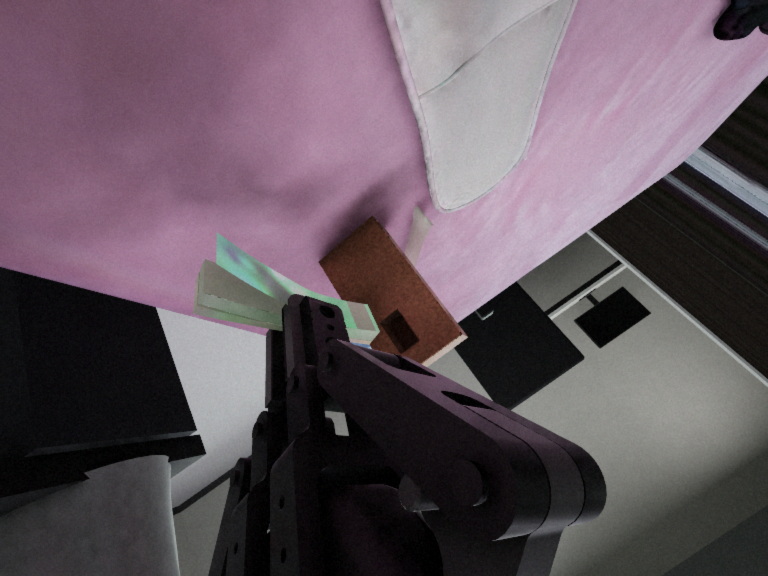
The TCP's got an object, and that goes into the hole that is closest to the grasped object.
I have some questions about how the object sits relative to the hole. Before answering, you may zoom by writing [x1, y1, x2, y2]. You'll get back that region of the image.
[250, 190, 520, 460]
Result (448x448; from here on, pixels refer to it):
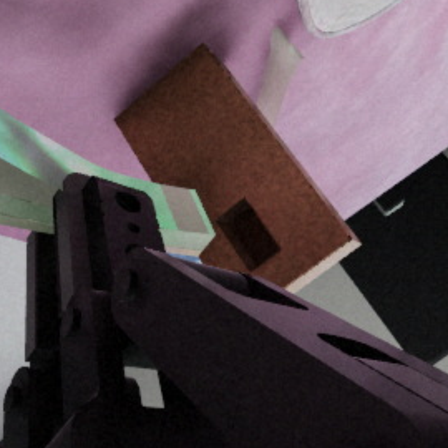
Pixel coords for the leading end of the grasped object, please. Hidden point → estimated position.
(196, 222)
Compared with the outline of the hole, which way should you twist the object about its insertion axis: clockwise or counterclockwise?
Twist it clockwise.
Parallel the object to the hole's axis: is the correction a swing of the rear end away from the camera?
No
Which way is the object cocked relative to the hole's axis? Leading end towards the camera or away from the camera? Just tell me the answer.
Towards
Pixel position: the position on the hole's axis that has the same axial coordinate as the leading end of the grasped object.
(218, 227)
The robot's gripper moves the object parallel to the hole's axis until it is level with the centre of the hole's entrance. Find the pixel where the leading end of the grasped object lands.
(227, 230)
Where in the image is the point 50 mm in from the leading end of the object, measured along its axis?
(35, 184)
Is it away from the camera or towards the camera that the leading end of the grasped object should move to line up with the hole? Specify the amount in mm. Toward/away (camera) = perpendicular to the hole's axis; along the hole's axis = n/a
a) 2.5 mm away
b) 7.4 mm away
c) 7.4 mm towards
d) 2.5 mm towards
c
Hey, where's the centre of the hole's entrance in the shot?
(247, 234)
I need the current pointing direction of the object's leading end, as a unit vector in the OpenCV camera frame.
[0.75, 0.25, 0.61]
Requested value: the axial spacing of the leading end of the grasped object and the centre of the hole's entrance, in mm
26.2 mm
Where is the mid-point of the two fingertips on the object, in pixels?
(88, 232)
